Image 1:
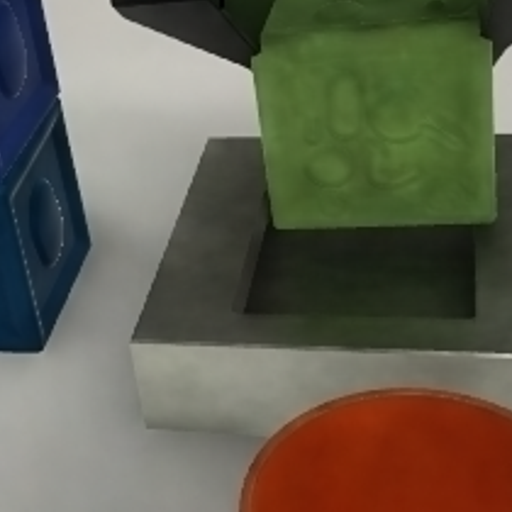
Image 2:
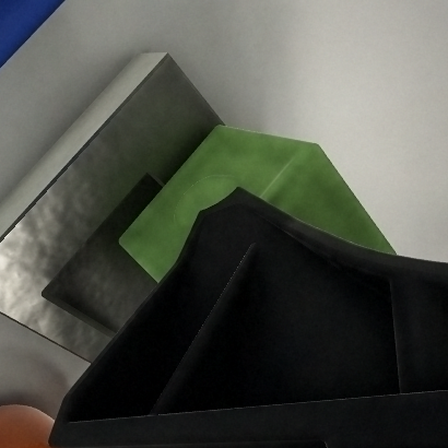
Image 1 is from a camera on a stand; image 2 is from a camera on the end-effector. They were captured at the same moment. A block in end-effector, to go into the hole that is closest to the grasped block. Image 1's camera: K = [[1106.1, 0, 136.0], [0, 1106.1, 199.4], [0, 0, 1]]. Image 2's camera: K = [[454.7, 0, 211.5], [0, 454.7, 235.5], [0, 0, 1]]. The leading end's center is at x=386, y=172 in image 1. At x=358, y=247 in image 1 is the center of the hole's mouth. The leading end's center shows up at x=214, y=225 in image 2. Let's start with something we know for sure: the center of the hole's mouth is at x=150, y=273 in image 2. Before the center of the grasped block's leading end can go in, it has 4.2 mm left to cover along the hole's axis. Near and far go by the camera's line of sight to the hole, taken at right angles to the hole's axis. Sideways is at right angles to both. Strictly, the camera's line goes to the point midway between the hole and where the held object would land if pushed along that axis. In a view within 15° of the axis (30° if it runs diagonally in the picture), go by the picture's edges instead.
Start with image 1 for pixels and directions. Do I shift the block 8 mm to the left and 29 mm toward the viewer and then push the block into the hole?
Yes. It's already straight, so go ahead.
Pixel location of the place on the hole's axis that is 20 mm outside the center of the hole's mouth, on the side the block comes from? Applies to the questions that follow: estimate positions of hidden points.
x=355, y=178
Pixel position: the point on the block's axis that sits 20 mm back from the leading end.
x=381, y=106
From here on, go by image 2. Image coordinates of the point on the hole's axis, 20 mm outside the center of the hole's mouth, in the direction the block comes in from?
x=173, y=295
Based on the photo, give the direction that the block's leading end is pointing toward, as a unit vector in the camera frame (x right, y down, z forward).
[-0.48, -0.30, 0.83]
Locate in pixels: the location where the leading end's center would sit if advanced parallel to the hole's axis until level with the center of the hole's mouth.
x=209, y=222
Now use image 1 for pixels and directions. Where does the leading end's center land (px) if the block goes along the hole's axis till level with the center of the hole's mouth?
x=387, y=186
